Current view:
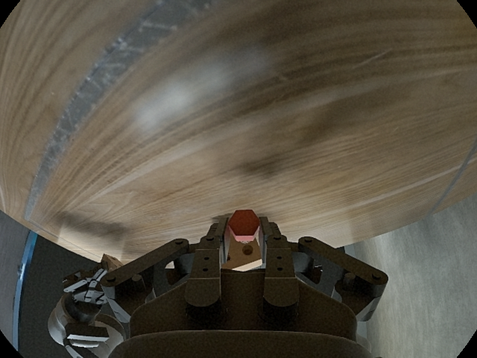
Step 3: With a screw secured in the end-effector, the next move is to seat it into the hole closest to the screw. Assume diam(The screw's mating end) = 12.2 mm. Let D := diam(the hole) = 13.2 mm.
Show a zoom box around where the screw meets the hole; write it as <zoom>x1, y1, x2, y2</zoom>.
<zoom>170, 200, 270, 300</zoom>
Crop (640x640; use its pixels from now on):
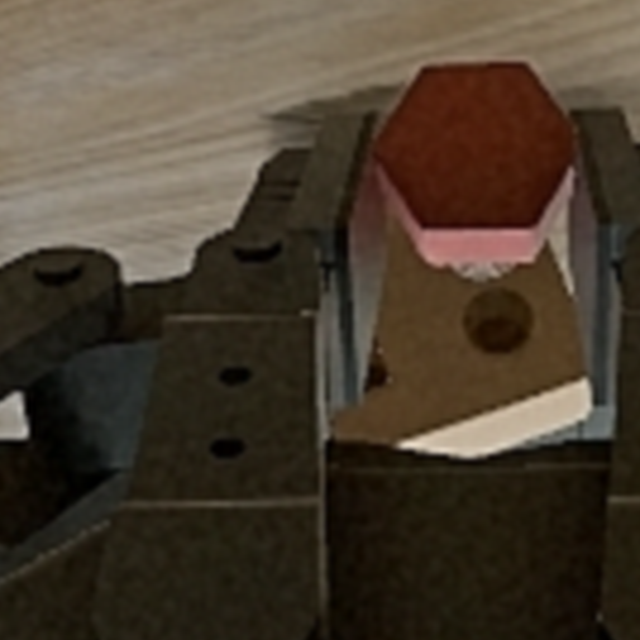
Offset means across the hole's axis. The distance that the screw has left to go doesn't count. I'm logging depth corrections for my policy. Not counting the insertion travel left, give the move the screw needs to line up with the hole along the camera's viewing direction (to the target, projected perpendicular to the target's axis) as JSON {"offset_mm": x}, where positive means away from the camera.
{"offset_mm": 4}
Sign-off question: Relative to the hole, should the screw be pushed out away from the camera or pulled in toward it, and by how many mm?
Out away from the camera, 4 mm
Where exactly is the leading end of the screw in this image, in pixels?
[482, 239]
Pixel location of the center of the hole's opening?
[498, 321]
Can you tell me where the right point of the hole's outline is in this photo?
[534, 320]
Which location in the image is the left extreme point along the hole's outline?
[462, 321]
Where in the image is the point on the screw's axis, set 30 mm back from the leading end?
[477, 156]
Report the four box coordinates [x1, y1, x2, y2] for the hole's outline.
[462, 287, 534, 354]
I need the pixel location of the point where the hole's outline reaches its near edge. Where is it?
[498, 355]
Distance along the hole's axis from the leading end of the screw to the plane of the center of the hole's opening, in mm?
Unclear at this size: about 51 to 76 mm. A closer look would settle it.
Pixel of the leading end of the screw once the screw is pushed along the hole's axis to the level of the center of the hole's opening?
[484, 341]
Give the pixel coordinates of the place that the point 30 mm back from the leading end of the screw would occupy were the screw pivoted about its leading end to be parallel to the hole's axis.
[480, 157]
